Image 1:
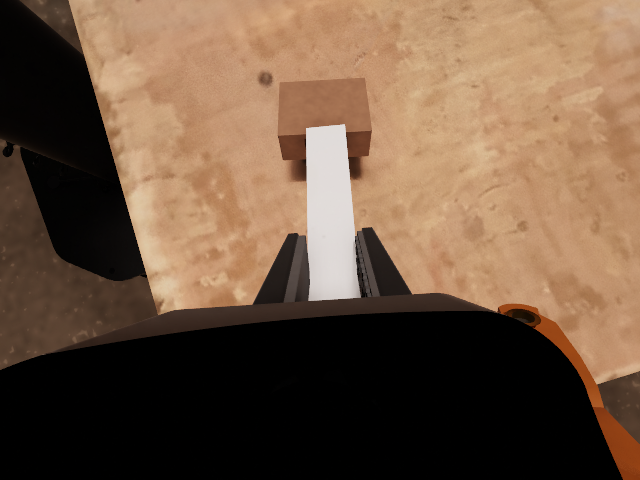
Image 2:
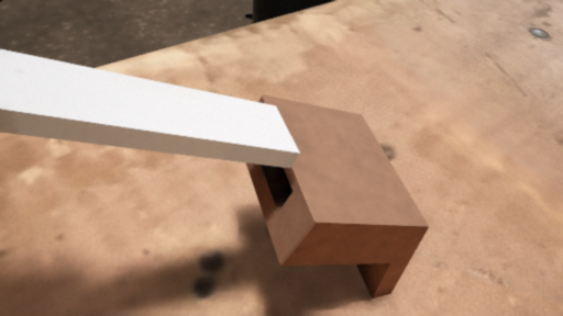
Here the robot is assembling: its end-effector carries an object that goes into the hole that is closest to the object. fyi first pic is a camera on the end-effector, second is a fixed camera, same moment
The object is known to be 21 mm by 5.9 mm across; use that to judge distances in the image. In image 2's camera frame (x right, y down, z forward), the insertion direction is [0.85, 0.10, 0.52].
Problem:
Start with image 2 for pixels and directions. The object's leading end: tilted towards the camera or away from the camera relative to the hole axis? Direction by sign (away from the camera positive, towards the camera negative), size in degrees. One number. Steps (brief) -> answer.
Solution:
If it were straight, the object would be seen about 59° from end-on
It's seen about 58° from end-on
Its tail end leans 59 - 58 = 1° towards the camera, so its leading end points away from the camera
So: 1
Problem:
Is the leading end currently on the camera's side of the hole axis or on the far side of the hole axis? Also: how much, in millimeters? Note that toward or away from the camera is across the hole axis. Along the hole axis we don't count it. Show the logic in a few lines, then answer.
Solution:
Image 2: leading end at (282, 135), hole at (273, 171)
Image 1: leading end at (325, 130), hole at (326, 143)
Let g be the gap along the axis, d the offset away from image 2's camera, and s the offset downward in image 2
s ≈ -10.9 mm
In image 2 it looks -1.7 mm out along the axis: 0.86 g + 0.51 d + 0.02 s = -1.7
In image 1 it looks 0.3 mm across the axis (right is positive): -0.74 d + 0.67 s = 0.3
Solving: g = 4.4 mm, d = -10.3 mm
So: 10.3 mm to the camera's side
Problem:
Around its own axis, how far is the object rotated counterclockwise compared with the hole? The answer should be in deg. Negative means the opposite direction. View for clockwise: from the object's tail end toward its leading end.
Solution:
3
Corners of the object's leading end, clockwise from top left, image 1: (306, 128), (345, 124), (345, 132), (307, 136)
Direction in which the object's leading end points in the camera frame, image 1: [-0.03, -0.88, 0.48]
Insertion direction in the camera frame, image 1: [-0.03, -0.89, 0.46]
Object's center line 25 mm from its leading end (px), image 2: (203, 122)
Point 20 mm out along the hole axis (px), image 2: (215, 164)
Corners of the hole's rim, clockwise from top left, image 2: (269, 132), (293, 191), (278, 212), (256, 153)
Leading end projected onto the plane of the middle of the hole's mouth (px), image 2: (295, 137)
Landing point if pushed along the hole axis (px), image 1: (325, 124)
